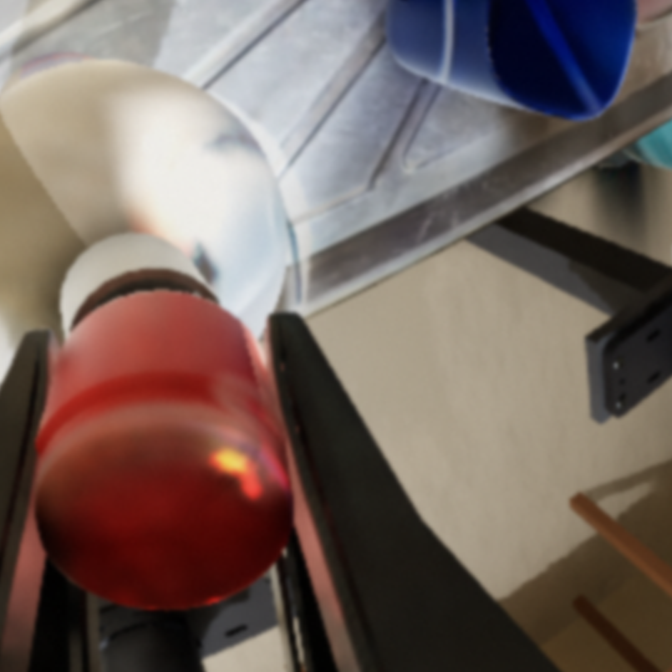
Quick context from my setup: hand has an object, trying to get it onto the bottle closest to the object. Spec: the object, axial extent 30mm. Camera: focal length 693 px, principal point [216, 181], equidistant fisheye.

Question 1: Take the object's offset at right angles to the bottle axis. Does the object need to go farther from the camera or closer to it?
Closer to the camera, by 3.4 mm.
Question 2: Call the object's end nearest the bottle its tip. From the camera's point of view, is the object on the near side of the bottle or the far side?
The far side.
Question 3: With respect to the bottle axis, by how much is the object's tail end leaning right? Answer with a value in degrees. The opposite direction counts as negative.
-10
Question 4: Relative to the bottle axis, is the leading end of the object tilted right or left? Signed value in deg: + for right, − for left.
10
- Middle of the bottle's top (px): [149, 344]
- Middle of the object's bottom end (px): [161, 383]
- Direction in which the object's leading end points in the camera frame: [-0.08, -0.24, 0.97]
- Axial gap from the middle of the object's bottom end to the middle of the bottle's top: 5.0 mm
